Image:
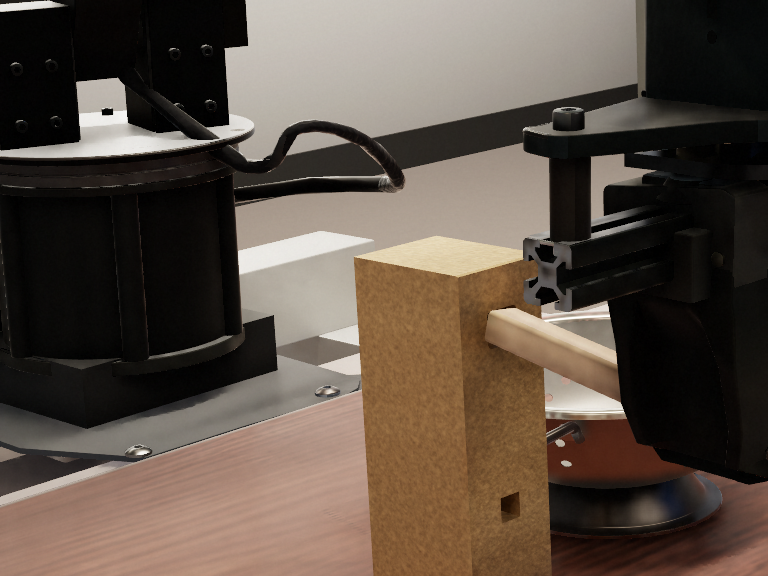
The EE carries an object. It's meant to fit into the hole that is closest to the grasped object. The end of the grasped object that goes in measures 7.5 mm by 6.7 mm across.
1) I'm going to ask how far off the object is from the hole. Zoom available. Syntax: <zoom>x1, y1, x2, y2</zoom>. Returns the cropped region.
<zoom>440, 240, 610, 410</zoom>
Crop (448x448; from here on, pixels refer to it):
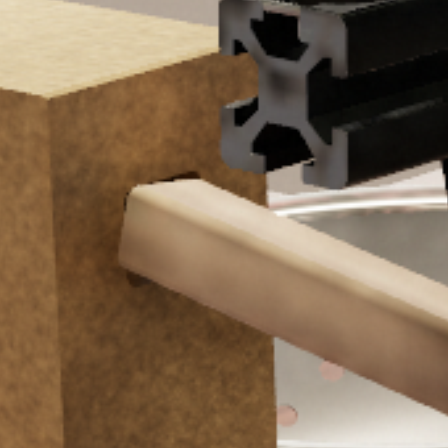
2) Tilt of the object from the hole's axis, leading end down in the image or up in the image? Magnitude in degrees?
9 degrees up
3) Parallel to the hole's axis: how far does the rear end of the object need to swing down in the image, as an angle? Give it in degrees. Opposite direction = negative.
-9
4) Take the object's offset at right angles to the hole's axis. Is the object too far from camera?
No
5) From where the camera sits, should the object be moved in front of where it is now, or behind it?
behind
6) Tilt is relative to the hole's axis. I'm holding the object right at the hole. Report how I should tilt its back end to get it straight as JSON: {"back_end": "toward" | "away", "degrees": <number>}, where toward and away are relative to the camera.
{"back_end": "toward", "degrees": 3}
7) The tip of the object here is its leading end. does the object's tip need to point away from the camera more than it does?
yes
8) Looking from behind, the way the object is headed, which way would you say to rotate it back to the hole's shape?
Counterclockwise.
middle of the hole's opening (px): [164, 228]
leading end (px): [153, 220]
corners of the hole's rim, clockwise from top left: [122, 191], [201, 167], [205, 265], [127, 290]
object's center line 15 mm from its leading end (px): [300, 282]
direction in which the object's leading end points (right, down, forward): [-0.67, -0.29, 0.69]
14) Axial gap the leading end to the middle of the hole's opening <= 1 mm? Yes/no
yes
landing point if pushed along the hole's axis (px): [146, 218]
